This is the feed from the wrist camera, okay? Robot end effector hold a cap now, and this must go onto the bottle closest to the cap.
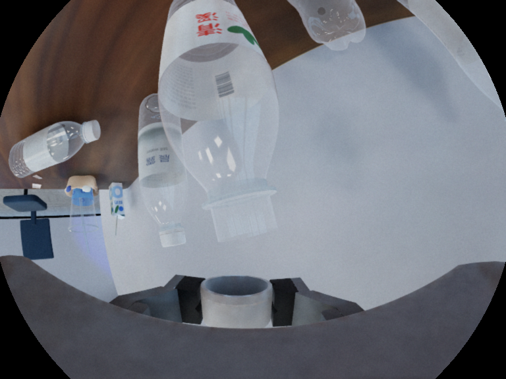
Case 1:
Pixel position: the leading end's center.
(236, 284)
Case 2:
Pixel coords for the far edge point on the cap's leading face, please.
(235, 274)
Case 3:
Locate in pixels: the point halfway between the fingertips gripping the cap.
(237, 290)
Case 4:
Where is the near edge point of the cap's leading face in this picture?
(237, 297)
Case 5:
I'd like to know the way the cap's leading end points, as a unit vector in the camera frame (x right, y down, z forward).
[0.01, -0.98, 0.20]
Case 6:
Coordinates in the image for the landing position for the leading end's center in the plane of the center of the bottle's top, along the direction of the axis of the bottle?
(217, 207)
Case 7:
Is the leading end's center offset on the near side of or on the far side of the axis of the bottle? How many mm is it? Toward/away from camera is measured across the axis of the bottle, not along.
Can't tell exactly from this view: somewhere between 8 mm to the near side and 6 mm to the far side. A closer look or another angle would help.
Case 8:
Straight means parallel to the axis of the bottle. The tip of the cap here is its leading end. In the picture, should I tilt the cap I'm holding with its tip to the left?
Yes
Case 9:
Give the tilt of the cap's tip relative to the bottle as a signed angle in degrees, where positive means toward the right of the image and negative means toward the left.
+14°
